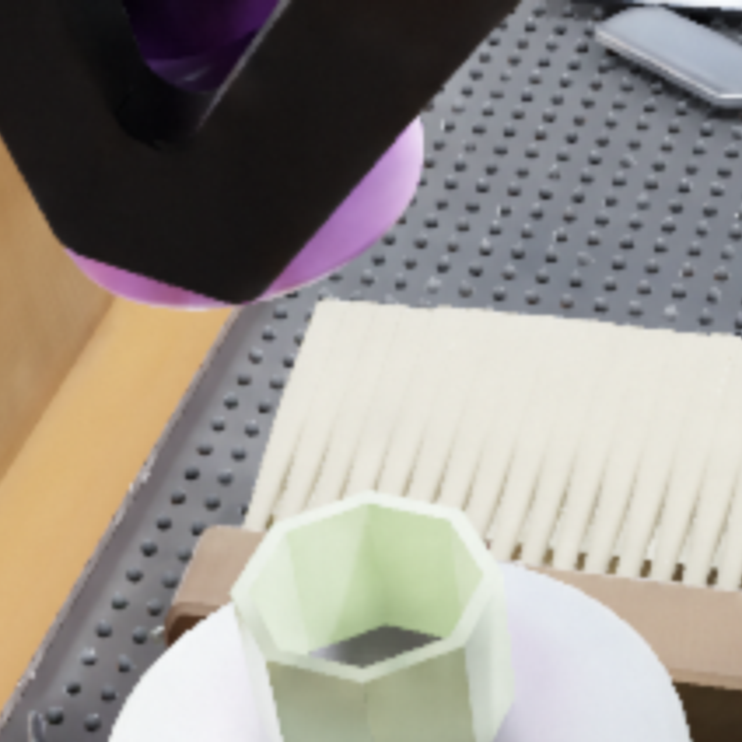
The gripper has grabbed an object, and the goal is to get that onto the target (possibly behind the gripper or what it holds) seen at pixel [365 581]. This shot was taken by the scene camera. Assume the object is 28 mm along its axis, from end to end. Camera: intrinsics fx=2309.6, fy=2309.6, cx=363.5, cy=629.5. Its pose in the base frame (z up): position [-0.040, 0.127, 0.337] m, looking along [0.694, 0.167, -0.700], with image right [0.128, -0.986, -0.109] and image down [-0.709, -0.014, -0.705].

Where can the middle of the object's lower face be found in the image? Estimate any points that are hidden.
(243, 191)

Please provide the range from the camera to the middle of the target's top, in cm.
18.9 cm

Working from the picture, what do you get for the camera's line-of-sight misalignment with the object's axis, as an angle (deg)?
54°

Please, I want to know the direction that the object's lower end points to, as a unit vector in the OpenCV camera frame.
[0.20, 0.66, 0.73]

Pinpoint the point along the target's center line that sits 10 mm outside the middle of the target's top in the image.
(352, 490)

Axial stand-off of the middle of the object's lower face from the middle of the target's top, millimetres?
34.4 mm

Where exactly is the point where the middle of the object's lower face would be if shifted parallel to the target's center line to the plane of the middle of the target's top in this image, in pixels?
(302, 535)

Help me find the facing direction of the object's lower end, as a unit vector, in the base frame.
[0.07, -0.09, -0.99]

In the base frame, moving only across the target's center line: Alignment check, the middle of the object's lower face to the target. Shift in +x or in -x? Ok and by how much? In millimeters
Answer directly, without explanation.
-x, 5.5 mm

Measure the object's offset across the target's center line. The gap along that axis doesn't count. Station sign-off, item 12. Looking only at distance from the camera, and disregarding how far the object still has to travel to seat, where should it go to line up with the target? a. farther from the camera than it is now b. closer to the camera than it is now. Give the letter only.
b

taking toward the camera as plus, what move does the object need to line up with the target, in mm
+6.8 mm

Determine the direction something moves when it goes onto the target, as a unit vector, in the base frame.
[0.00, 0.00, -1.00]

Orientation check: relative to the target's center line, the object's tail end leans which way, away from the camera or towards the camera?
towards

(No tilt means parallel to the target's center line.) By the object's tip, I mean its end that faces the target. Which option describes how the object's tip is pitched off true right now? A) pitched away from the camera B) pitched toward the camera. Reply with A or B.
A

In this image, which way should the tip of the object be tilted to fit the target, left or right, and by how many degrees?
Left, 6 degrees

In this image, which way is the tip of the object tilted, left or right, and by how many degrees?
Right, 6 degrees
